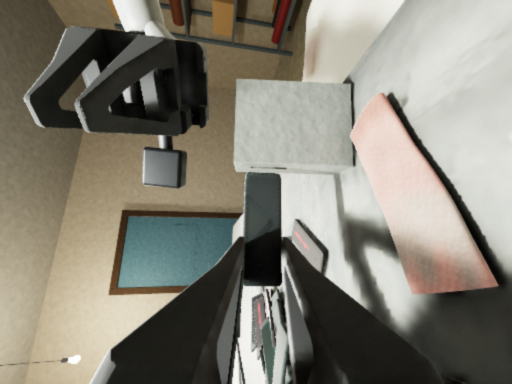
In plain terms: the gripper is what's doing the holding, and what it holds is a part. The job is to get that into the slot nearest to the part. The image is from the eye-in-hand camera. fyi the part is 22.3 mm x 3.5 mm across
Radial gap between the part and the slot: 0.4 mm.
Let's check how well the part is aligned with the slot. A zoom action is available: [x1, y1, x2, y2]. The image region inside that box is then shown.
[170, 140, 360, 330]
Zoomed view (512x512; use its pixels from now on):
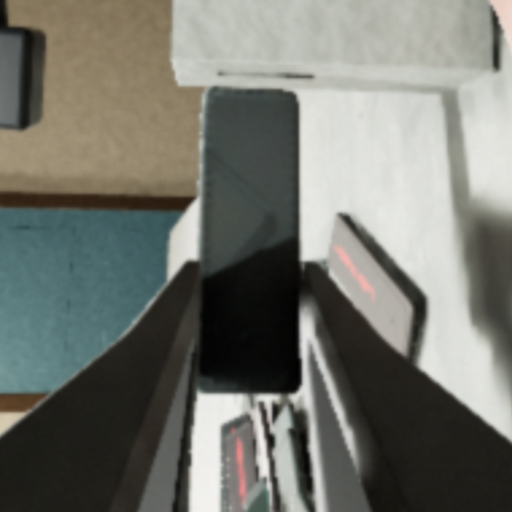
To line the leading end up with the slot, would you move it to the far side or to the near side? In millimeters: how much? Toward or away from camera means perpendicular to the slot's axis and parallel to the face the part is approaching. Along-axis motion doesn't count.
Hard to tell from this view: somewhere between 5.0 mm to the near side and 7.0 mm to the far side. I'd look again from closer, or from another side.
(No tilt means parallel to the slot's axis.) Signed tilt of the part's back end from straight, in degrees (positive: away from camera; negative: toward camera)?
-11°
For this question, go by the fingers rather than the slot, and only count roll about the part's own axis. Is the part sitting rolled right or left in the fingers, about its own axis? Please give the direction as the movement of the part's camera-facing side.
right
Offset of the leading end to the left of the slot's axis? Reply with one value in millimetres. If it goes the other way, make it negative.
3.6
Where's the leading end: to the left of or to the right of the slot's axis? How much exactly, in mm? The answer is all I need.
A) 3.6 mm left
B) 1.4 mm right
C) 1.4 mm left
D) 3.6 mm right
A
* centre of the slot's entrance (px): [266, 75]
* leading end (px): [250, 89]
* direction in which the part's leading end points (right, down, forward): [0.02, -0.96, 0.29]
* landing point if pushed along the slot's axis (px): [251, 71]
